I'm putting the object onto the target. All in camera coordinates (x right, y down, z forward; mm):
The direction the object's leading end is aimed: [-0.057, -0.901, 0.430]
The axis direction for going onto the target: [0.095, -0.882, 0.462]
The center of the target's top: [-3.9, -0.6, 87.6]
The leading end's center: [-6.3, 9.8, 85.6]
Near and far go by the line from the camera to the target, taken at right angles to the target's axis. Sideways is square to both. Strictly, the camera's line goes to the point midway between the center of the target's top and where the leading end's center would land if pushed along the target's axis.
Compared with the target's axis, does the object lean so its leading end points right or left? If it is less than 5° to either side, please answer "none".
left
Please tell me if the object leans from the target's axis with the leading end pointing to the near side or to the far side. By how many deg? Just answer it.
1° to the near side
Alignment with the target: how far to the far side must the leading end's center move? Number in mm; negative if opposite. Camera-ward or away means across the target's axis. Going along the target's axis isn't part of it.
-3.2
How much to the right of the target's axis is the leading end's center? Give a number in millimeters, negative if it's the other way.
-1.1
